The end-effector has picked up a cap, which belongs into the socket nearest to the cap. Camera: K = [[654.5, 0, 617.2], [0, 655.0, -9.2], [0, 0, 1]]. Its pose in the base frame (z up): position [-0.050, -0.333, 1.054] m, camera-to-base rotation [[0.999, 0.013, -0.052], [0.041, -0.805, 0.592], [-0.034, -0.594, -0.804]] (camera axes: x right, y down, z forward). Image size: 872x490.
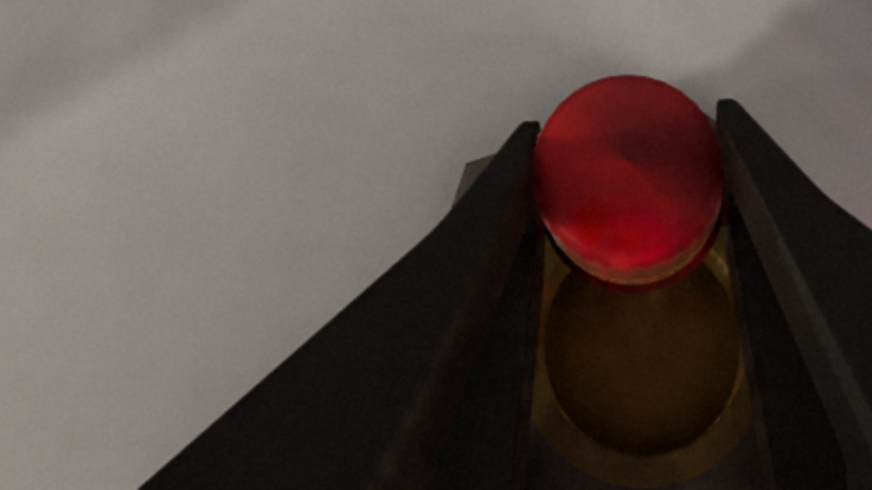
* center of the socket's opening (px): [641, 324]
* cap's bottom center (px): [631, 193]
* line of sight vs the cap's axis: 12°
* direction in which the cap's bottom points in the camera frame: [0.04, 0.49, 0.87]
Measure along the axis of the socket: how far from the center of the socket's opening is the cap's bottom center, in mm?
Hard to tell when looking along the axis: probably 2 to 15 mm. A look from the side would settle it.
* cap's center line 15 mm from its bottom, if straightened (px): [630, 161]
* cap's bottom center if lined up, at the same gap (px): [640, 316]
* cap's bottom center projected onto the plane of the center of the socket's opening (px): [632, 206]
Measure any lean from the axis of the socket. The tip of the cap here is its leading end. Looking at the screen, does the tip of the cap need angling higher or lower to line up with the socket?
Lower
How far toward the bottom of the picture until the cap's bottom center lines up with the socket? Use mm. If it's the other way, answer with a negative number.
20.1
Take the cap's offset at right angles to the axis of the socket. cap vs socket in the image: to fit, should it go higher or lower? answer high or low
low
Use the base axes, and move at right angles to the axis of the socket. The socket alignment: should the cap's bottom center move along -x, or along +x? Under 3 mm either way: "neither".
neither
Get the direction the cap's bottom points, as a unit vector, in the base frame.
[0.01, 0.13, -0.99]
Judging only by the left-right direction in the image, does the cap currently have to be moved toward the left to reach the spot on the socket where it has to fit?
No
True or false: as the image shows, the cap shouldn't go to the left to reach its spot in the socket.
True
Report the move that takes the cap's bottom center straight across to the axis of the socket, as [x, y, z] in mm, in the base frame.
[2.0, -20.0, 0.0]
